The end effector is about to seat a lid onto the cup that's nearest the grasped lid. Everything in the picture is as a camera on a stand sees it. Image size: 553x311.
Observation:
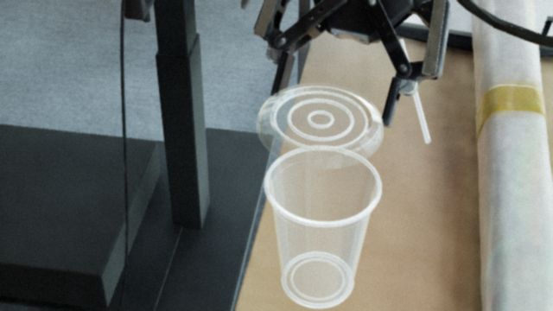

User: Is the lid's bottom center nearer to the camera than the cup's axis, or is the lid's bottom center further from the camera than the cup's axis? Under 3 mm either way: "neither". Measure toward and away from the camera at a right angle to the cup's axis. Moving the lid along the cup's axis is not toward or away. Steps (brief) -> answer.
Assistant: Bottom at [319, 127], cup at [323, 182]
Gap along the axis ≈ 47.3 mm
Pushed straight on, it lands at [317, 173]
Its miss has a component of 8.7 px further from the camera
Scale that way ≈ 0.85 px/mm
Offset = 8.7 / 0.85 = 10.2 mm
Final answer: Further
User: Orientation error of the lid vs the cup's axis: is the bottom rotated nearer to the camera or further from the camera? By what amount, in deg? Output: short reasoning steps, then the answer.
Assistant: If it were straight, the lid would be seen about 51° from end-on
It's seen about 52° from end-on
Its rear end leans 52 - 51 = 1° further from the camera, so its bottom points nearer to the camera
Final answer: 1° nearer
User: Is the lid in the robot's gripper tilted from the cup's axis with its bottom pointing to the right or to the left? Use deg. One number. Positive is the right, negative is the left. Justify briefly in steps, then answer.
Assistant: Bottom at [319, 127]
10 mm back along its center line: [320, 117]
If it were straight, that would be at [320, 117]
The difference has a component of 0.3 px to the right
At about 1.32 px/mm, that's 0.3 / 1.32 = 0.2 mm
Its rear end leans asin(0.2 / 10) = 1° that way, so its bottom points to the left
Final answer: -1
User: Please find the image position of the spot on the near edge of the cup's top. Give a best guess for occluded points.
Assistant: [320, 224]
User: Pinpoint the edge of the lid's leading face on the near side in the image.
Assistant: [317, 169]
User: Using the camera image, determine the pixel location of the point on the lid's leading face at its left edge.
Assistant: [256, 123]
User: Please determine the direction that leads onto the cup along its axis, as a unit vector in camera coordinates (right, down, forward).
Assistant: [0.00, 0.76, 0.65]
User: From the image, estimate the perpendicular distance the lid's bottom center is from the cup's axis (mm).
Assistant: 11.3
